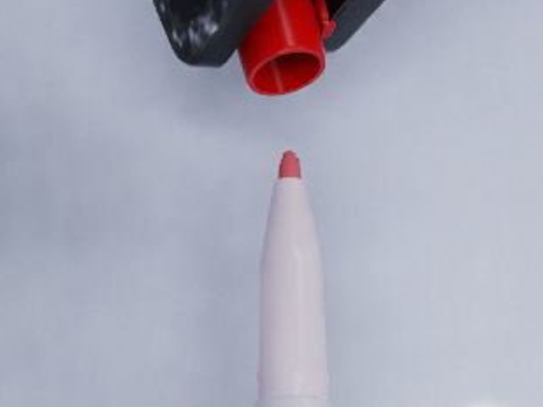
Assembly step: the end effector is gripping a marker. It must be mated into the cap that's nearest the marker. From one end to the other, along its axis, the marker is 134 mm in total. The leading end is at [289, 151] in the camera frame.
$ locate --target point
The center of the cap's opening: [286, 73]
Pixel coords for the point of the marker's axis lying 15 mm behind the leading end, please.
[291, 266]
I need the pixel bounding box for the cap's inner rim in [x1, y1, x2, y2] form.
[253, 52, 320, 92]
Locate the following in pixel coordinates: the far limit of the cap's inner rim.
[291, 90]
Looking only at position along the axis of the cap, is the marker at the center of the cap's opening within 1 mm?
no
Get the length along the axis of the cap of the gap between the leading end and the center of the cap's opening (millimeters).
8.6
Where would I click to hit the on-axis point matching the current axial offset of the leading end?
[304, 138]
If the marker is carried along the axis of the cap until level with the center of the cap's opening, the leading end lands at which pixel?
[272, 87]
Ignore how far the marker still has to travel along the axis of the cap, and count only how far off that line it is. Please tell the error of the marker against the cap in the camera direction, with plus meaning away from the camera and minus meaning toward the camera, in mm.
+2.4 mm
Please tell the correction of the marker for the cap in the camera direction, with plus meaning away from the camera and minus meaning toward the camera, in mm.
-2.4 mm
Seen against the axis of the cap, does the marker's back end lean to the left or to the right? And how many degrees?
14° left
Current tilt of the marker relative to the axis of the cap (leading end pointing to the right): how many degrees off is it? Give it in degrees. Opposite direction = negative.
14
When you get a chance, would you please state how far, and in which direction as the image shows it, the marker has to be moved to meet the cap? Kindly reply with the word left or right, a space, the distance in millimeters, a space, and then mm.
right 2.3 mm
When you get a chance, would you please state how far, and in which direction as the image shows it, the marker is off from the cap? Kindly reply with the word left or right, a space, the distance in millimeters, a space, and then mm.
left 2.3 mm
